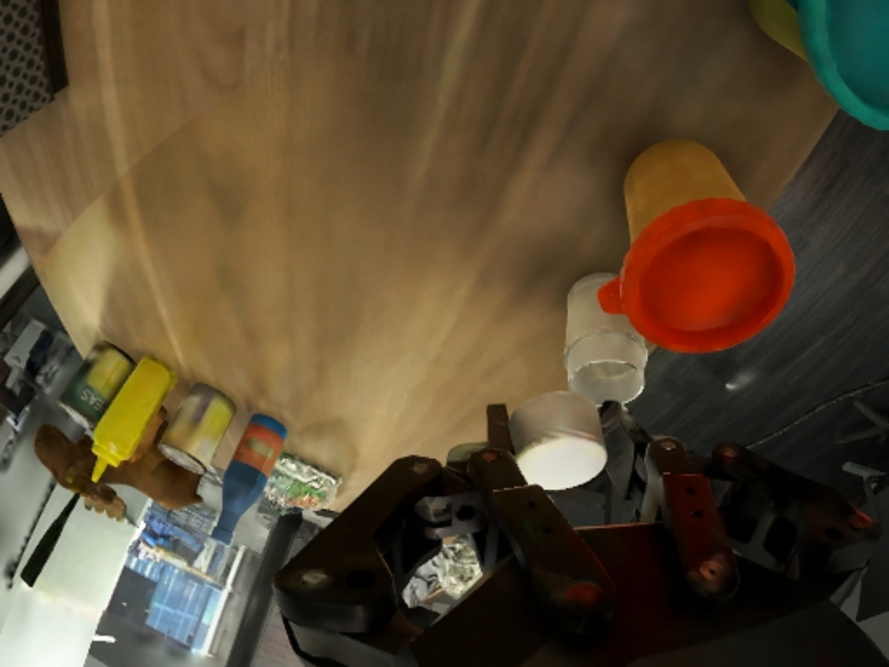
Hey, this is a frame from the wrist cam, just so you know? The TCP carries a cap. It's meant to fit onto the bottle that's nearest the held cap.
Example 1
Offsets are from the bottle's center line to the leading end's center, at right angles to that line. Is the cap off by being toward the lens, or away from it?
Away from the lens, 1.7 mm.
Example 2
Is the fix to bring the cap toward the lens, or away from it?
Toward the lens, 1.7 mm.
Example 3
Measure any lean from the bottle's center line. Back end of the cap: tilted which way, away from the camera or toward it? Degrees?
Toward the camera, 6°
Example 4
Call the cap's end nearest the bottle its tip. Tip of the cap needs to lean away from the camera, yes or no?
No
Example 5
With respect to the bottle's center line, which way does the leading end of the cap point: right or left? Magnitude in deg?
left, 12°
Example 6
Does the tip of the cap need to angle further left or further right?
Further right
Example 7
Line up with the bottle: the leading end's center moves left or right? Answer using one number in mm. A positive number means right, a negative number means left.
19.1
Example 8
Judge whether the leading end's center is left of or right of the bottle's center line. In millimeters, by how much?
left, 19.1 mm
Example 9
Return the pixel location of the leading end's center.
(553, 421)
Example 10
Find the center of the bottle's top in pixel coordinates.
(606, 385)
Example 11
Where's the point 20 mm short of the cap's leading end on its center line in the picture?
(561, 467)
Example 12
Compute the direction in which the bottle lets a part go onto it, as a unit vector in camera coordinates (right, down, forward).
[0.21, -0.73, 0.65]
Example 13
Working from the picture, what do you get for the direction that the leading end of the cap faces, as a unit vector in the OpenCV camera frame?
[0.03, -0.65, 0.76]
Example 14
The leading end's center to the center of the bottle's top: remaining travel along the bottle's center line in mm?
15.5 mm
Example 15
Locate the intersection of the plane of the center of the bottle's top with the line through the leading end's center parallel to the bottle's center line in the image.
(556, 387)
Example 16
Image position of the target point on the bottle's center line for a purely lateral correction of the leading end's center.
(606, 420)
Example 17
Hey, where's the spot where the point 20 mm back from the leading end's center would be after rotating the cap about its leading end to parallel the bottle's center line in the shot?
(549, 471)
